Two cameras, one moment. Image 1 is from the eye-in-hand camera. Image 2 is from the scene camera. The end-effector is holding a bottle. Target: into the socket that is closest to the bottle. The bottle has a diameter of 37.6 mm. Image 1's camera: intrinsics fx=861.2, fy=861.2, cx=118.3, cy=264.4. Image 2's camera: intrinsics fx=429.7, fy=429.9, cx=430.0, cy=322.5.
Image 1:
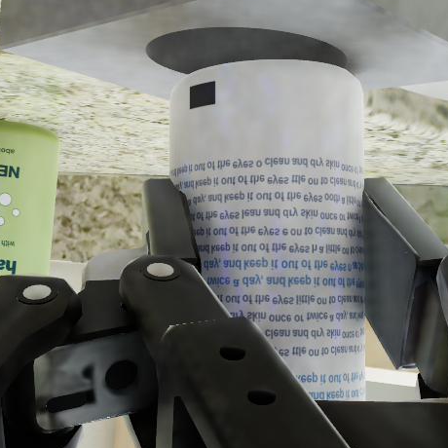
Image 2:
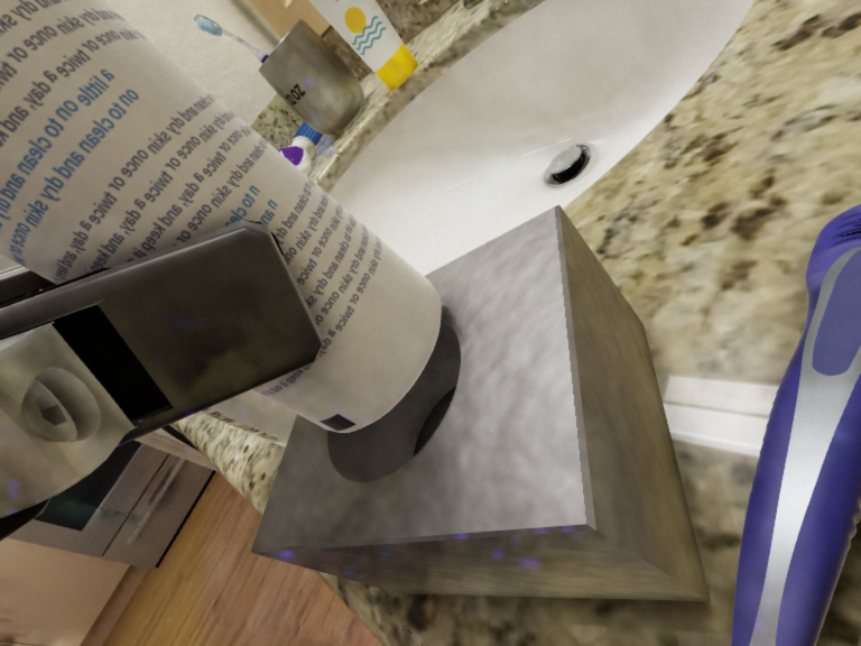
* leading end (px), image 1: (264, 80)
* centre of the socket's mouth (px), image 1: (244, 58)
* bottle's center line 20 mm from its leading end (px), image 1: (264, 181)
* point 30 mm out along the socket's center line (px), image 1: (230, 213)
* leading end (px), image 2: (385, 358)
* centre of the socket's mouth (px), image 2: (388, 390)
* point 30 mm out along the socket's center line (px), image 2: (267, 313)
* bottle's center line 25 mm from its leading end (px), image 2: (288, 290)
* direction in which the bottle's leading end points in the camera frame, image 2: [0.69, 0.55, 0.47]
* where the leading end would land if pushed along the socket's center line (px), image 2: (394, 364)
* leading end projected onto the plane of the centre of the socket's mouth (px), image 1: (265, 66)
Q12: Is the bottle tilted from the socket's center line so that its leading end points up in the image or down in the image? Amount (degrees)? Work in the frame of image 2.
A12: 0.1° down
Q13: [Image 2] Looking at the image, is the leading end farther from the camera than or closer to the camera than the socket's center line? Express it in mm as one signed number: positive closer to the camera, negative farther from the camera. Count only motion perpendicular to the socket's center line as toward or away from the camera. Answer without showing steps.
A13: -4
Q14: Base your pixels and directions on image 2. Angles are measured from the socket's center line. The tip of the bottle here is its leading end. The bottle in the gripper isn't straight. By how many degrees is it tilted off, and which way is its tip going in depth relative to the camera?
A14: 5.2°, tip toward the camera
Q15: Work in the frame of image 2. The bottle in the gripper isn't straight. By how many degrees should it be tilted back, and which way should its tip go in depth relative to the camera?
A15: 5.2°, tip away from the camera
